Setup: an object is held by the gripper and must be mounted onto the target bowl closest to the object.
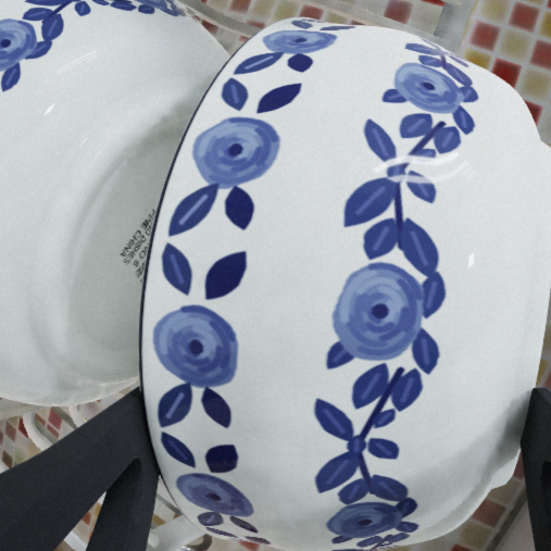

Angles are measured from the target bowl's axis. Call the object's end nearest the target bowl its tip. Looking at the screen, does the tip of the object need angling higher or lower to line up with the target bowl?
Higher

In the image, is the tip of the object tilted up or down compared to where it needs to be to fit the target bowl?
down

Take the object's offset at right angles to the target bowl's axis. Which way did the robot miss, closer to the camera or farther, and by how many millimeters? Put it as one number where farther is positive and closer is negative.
+23 mm

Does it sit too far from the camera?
Yes.

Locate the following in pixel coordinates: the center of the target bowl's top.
[170, 248]

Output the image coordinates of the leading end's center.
[303, 284]

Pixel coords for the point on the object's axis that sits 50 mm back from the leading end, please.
[470, 309]

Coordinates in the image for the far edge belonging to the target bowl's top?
[234, 277]

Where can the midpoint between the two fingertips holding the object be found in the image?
[342, 416]

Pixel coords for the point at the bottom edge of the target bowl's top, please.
[105, 386]

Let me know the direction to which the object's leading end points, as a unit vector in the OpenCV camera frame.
[-0.93, -0.10, 0.36]

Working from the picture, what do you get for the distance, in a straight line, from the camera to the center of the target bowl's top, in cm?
16.0 cm

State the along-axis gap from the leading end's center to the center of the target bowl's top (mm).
33 mm

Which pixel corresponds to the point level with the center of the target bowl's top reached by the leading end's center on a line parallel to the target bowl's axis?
[216, 242]

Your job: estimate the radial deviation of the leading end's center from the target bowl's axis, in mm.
24 mm
